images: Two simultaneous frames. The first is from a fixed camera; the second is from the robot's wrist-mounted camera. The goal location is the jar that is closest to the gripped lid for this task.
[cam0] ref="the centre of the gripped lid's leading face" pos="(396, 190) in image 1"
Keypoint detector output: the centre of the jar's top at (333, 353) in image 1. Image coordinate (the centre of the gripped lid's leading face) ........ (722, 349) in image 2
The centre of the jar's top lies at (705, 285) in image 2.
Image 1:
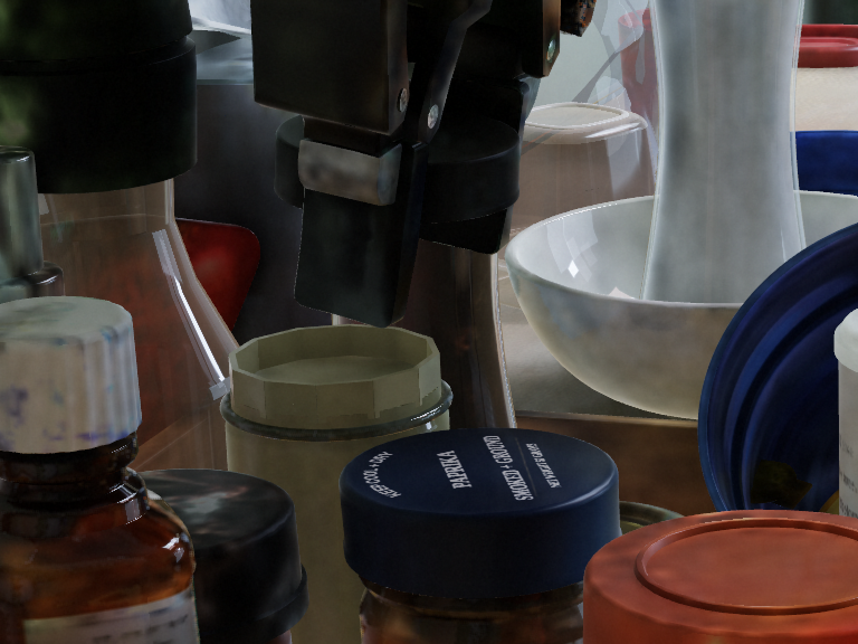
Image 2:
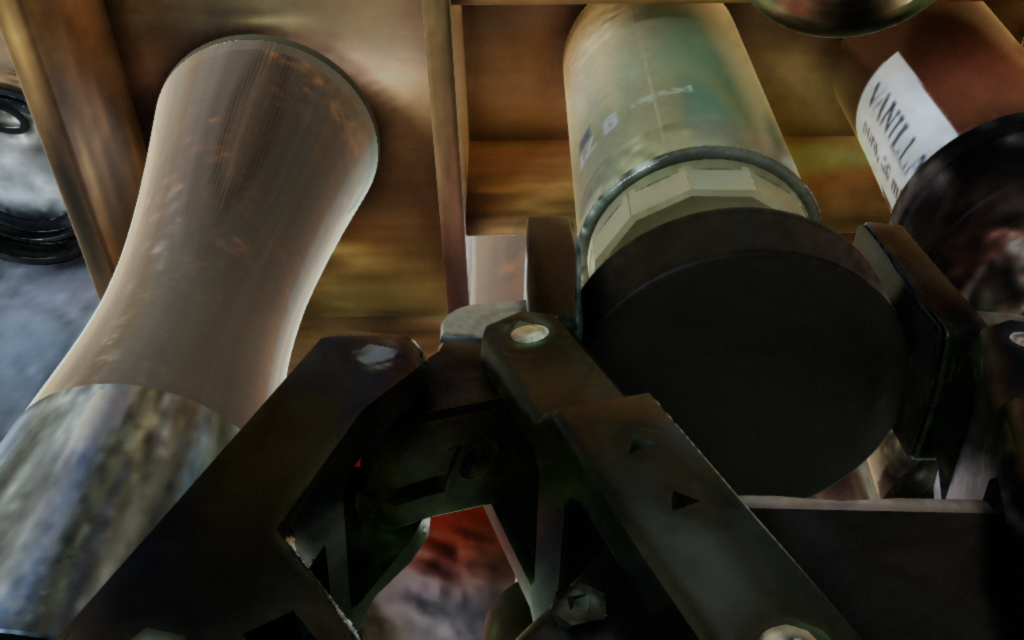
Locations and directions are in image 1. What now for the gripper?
Swing the gripped lid's back end 3.9° to the left and 2.1° away from the viewer, pivoting on its leading end. Shift the gripped lid 14.5 mm to the left and 1.6 mm away from the viewer. Then guide it straight on.
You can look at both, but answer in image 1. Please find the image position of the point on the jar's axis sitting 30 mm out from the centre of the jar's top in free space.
(326, 212)
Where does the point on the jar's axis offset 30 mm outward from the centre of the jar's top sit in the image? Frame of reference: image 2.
(732, 395)
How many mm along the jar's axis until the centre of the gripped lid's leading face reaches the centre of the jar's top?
34.3 mm
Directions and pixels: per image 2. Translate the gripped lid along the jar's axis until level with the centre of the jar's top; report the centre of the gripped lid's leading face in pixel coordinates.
(691, 224)
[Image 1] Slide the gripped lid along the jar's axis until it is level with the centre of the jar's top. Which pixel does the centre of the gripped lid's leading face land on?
(404, 352)
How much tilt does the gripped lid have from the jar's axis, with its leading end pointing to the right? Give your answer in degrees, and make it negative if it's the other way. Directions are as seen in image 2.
-1.7
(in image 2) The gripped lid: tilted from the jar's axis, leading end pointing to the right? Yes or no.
No
